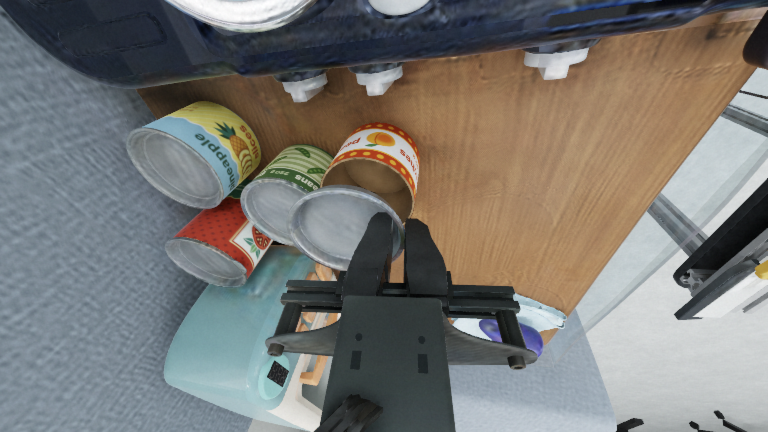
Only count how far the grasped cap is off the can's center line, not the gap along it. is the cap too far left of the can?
yes

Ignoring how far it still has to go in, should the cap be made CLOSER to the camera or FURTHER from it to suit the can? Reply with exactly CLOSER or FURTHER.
FURTHER

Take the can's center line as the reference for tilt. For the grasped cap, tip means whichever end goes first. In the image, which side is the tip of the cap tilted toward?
Left

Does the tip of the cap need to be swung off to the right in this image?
Yes.
